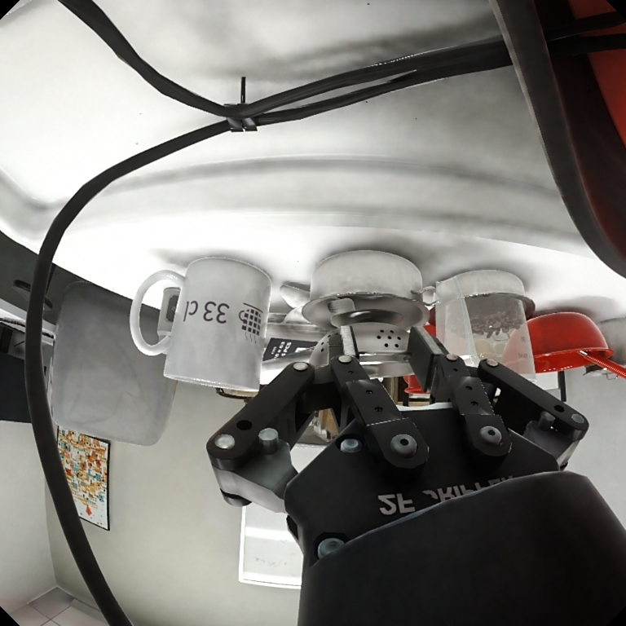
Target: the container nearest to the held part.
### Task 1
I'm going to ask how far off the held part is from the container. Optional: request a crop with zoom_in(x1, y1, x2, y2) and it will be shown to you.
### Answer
zoom_in(260, 220, 480, 440)
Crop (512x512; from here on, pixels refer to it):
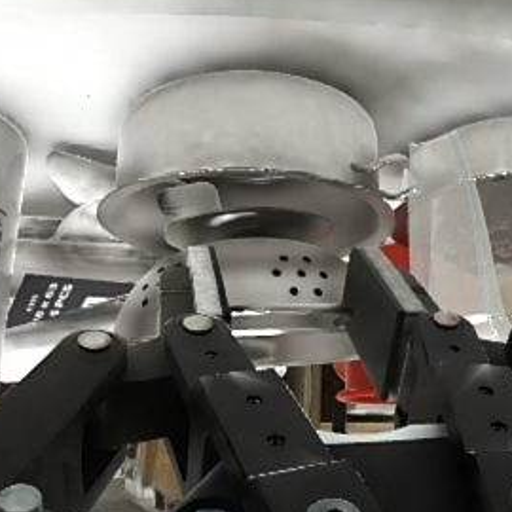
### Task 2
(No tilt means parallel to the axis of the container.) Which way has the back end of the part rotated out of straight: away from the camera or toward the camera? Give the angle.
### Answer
Away from the camera, 2°
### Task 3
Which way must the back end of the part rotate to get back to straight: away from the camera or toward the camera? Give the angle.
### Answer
Toward the camera, 2°
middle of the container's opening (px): (246, 228)
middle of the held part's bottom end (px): (248, 232)
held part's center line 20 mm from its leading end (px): (249, 291)
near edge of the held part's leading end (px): (249, 206)
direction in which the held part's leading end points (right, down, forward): [0.02, -0.96, 0.30]
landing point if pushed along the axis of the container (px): (248, 226)
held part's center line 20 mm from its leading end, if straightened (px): (246, 291)
